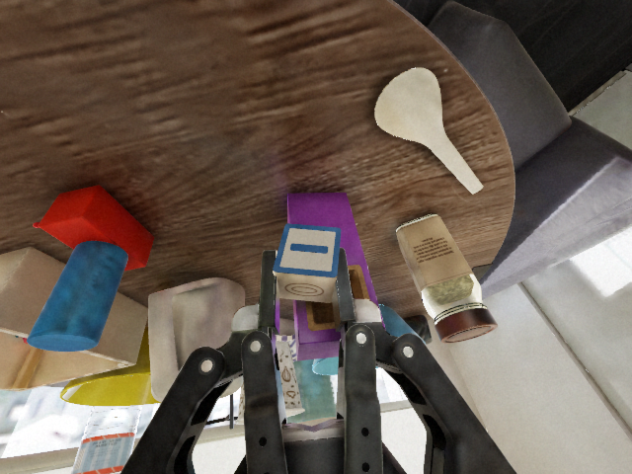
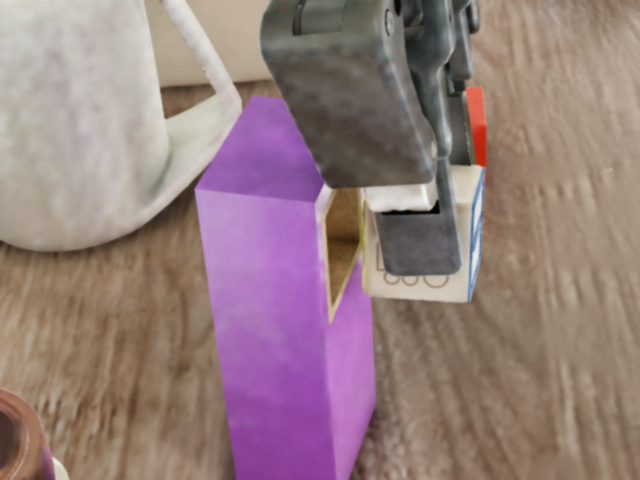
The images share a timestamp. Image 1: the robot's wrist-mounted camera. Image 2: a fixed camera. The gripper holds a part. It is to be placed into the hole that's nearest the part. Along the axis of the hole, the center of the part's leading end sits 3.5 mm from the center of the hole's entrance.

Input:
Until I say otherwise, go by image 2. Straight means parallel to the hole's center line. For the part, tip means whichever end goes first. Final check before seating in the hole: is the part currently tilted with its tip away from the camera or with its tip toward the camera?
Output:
It is tilted with its tip 3° toward the camera.

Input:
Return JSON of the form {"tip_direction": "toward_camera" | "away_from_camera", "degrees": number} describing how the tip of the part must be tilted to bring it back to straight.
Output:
{"tip_direction": "away_from_camera", "degrees": 3}

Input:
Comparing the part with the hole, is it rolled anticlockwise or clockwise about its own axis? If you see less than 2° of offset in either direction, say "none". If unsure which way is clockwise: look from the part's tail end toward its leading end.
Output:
Clockwise

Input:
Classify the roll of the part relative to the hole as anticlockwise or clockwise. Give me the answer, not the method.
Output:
Clockwise

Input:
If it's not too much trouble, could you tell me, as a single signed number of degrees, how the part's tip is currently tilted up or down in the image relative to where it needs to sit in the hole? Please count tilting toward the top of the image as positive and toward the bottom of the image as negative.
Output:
-2°

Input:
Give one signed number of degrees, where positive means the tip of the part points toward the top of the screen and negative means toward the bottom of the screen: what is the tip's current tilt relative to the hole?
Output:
-2

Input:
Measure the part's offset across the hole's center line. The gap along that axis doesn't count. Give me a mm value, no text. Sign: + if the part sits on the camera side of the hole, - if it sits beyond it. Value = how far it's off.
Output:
-19

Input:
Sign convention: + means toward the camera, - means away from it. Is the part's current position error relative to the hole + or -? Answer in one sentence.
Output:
The error is -.
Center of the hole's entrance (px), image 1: (337, 294)
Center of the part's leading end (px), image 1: (308, 278)
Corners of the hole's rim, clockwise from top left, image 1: (307, 272), (356, 269), (369, 319), (314, 324)
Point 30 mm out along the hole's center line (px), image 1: (346, 266)
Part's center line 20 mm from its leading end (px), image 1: (308, 258)
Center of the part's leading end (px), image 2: (371, 227)
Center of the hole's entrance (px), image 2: (343, 230)
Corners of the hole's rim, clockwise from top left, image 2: (355, 151), (360, 243), (331, 310), (324, 215)
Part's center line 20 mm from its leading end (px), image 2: (440, 232)
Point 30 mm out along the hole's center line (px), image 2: (451, 243)
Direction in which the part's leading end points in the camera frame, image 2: [-0.98, -0.08, 0.20]
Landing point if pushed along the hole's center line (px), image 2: (359, 225)
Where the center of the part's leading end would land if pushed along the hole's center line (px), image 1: (308, 281)

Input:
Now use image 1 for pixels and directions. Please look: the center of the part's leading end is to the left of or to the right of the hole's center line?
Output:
Left

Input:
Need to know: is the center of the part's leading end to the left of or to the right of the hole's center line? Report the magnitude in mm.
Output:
18 mm left
